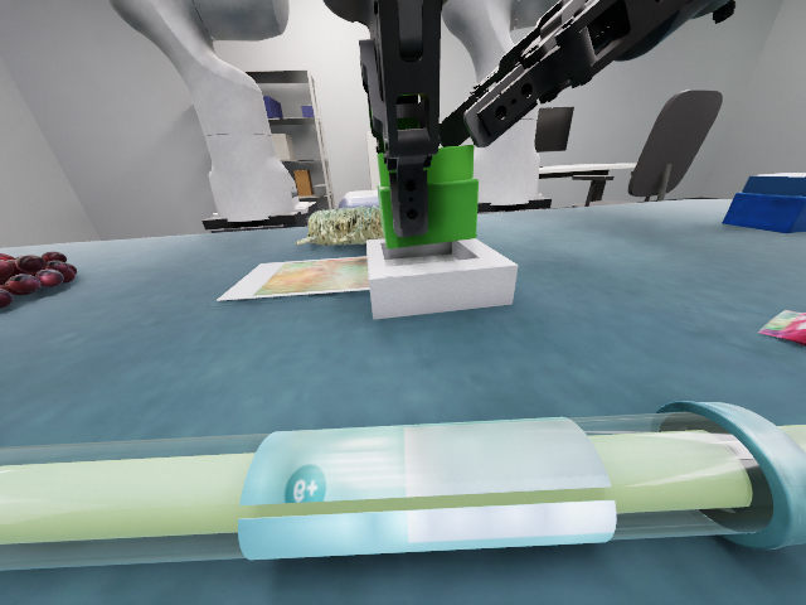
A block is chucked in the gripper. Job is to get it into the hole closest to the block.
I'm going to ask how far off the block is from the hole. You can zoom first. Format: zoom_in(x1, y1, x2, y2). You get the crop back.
zoom_in(350, 110, 560, 320)
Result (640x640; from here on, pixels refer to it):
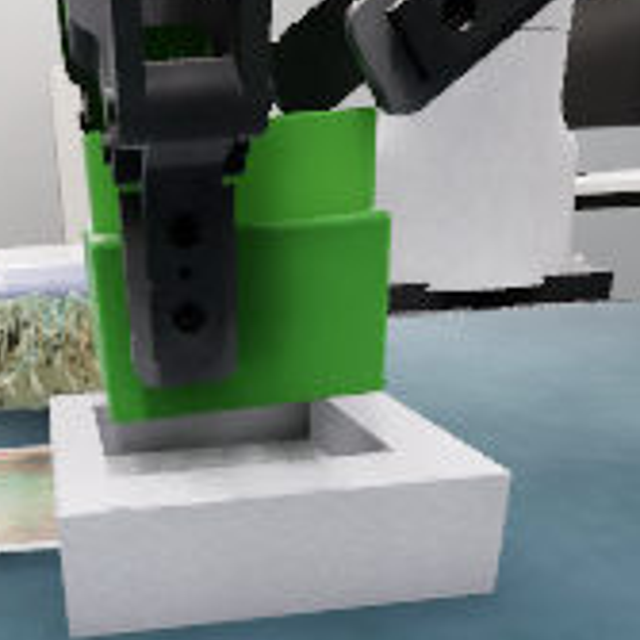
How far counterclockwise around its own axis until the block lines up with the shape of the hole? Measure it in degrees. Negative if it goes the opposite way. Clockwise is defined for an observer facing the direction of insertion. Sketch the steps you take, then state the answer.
Across its lower end, its midline runs from x=103, y=388 to x=342, y=360
Matched to the hole, that would run from x=103, y=388 to x=342, y=359
So it's rolled about 1° clockwise
Final answer: 1
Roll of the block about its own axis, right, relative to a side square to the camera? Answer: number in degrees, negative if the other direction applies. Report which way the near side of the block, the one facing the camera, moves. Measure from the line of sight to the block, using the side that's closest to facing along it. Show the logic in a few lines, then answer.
Across its lower end, its midline runs from x=103, y=388 to x=342, y=360
Square to the camera, that would run from x=103, y=382 to x=348, y=365
So it's rolled about 10° right
Final answer: 10
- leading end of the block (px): x=224, y=373
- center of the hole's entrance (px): x=225, y=425
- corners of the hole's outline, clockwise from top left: x=91, y=405, x=311, y=386, x=396, y=451, x=109, y=478
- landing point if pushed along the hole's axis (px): x=224, y=421
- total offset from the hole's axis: 4.3 mm
